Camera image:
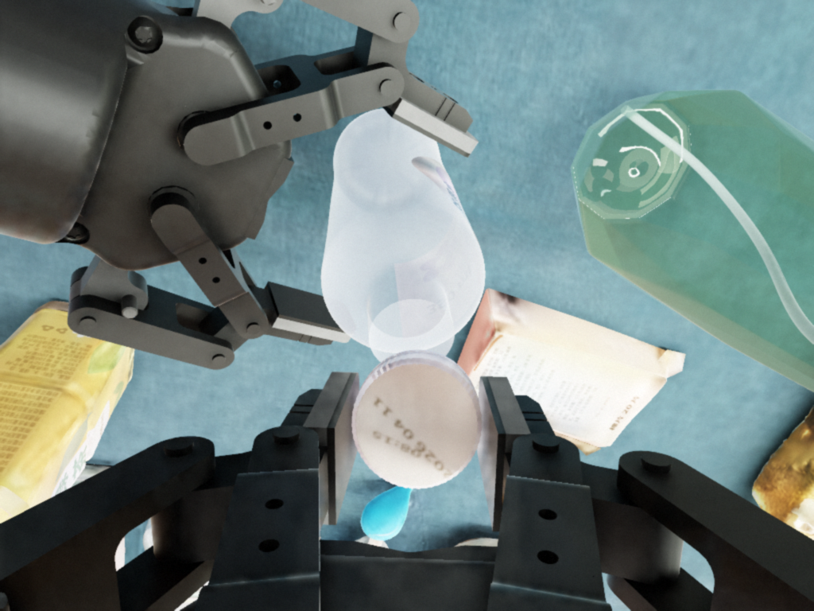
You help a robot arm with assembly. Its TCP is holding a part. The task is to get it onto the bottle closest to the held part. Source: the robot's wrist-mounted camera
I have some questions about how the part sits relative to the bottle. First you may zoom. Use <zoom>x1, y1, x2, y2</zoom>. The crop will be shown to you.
<zoom>300, 230, 550, 480</zoom>
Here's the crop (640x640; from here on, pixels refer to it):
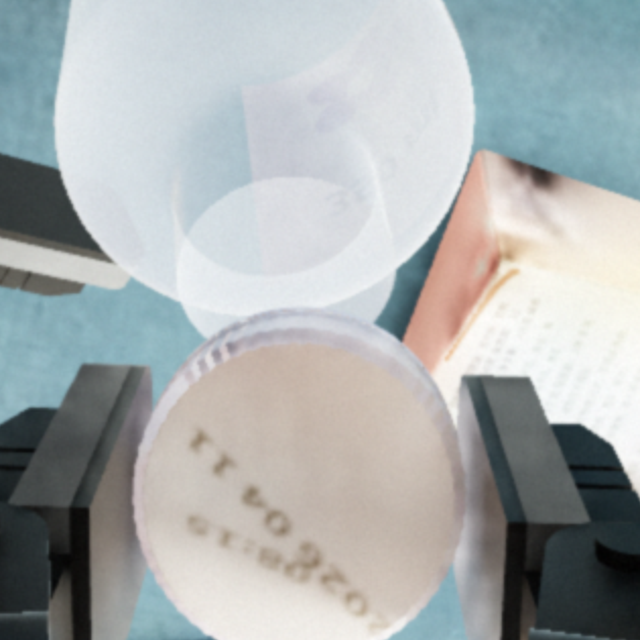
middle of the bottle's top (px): (286, 273)
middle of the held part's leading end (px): (302, 461)
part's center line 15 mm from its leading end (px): (300, 488)
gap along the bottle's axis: 19 mm
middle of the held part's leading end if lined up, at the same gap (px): (304, 371)
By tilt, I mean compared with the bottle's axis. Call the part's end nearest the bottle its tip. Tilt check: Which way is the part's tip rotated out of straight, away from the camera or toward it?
The tip is rotated 30.8° away from the camera.
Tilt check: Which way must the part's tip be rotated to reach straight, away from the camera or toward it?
The tip must be rotated 30.8° toward the camera.
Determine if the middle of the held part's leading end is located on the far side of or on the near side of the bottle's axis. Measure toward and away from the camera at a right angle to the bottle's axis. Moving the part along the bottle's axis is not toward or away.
far side
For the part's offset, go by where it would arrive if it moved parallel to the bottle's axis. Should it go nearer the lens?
Yes
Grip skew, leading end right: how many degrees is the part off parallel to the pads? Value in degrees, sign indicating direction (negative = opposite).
-0.3
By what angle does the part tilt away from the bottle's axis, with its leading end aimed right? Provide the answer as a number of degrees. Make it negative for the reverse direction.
1.9
